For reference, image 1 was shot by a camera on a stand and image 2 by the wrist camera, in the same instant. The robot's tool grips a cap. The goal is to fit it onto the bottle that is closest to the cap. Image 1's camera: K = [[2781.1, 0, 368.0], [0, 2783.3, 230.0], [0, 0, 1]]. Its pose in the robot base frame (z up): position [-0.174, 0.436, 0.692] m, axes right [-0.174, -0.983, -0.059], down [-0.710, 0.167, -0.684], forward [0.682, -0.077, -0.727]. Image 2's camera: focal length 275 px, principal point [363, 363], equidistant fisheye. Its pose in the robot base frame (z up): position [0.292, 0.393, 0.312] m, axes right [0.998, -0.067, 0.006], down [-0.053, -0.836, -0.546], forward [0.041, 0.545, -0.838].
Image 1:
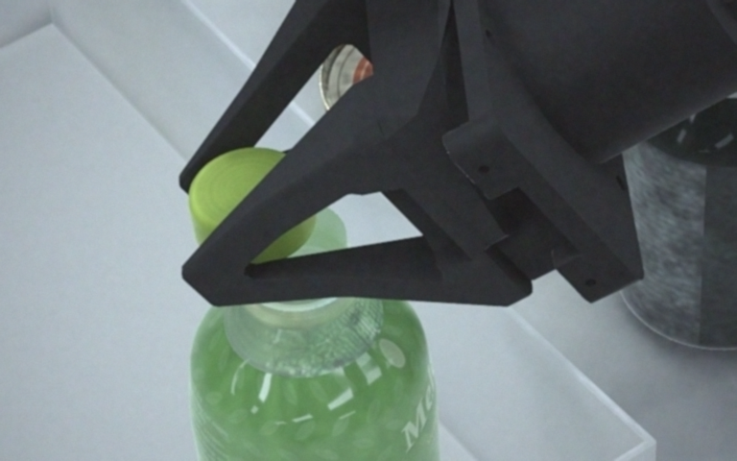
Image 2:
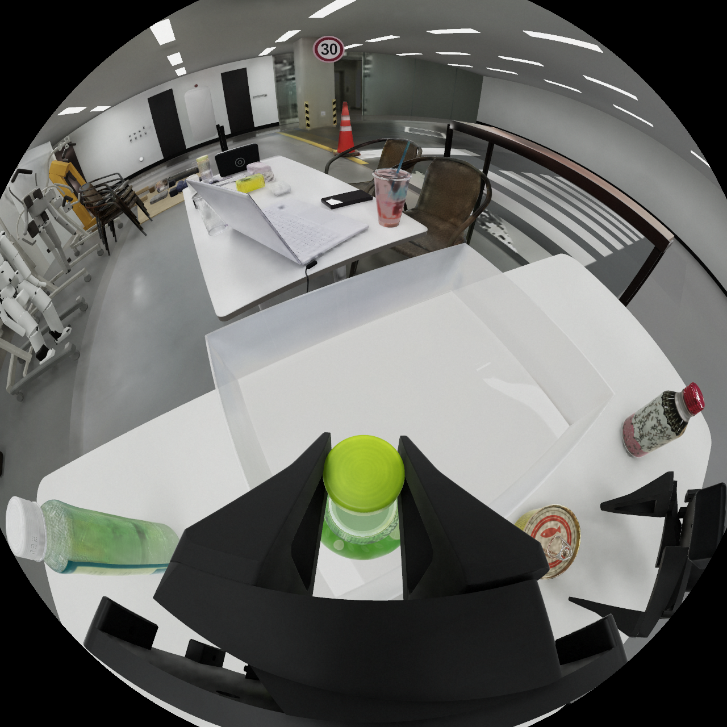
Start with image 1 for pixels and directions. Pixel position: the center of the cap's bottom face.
[255, 221]
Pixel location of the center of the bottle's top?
[294, 238]
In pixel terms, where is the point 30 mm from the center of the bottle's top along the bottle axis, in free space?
[284, 152]
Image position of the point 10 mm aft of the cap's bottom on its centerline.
[248, 193]
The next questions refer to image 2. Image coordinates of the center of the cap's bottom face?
[363, 478]
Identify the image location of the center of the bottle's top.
[362, 502]
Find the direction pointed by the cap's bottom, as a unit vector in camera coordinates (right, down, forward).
[-0.01, 0.59, 0.81]
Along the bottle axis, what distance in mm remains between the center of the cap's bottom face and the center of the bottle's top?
7 mm
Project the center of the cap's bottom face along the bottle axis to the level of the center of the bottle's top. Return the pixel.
[363, 481]
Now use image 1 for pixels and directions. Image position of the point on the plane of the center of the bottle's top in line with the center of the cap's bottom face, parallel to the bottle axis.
[257, 241]
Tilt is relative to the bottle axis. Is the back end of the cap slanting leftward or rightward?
It slants leftward.
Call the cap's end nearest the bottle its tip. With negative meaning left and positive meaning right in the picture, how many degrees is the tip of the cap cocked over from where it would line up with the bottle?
3.3°
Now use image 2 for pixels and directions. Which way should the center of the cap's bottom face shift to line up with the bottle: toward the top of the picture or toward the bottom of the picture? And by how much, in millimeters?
down, 9 mm
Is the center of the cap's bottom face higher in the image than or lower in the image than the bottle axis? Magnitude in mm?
higher, 9 mm
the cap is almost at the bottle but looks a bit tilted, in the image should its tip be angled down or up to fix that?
its tip should be angled up.
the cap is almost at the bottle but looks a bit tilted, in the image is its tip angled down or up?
its tip is angled down.
